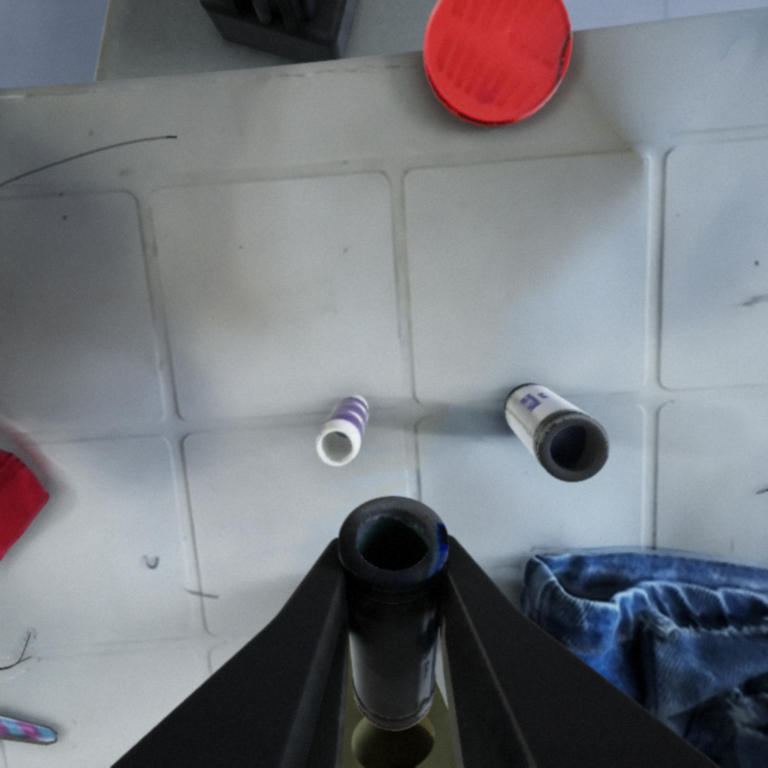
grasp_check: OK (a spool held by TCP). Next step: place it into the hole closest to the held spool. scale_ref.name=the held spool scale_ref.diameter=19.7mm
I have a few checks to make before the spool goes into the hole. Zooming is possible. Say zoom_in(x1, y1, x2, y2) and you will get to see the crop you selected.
zoom_in(110, 308, 570, 768)
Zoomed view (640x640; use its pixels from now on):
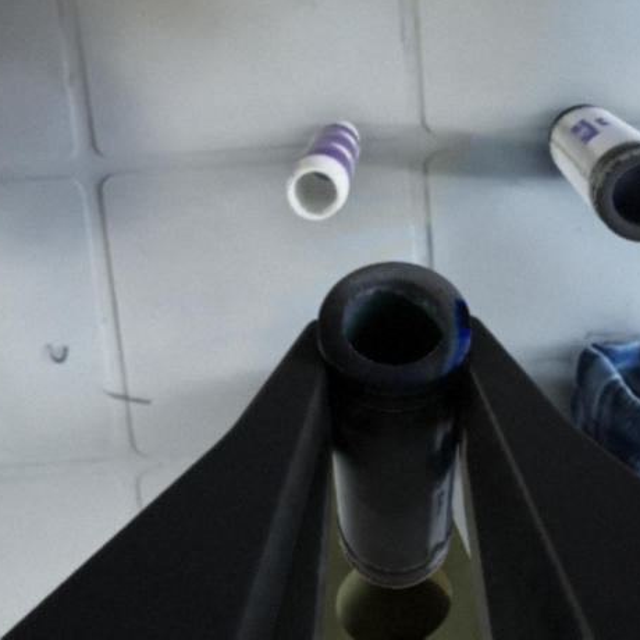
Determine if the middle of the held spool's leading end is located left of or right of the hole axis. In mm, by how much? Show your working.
Leading end at (395, 525), hole at (393, 596)
Gap along the axis ≈ 13.7 mm
Pushed straight in, it lands at (403, 594)
Its miss has a component of 10.0 px right
Scale that way ≈ 5.66 px/mm
Offset = 10.0 / 5.66 = 1.8 mm
So: 1.8 mm right
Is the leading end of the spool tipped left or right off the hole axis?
left
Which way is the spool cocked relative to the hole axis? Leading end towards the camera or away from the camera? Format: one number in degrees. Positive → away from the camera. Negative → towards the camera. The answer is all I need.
28
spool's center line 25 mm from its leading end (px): (394, 449)
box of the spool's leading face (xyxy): [338, 469, 451, 588]
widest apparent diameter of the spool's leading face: 120 px
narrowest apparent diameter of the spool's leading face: 113 px
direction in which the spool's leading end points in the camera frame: [0.01, 0.80, 0.60]
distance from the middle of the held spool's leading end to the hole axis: 1.8 mm
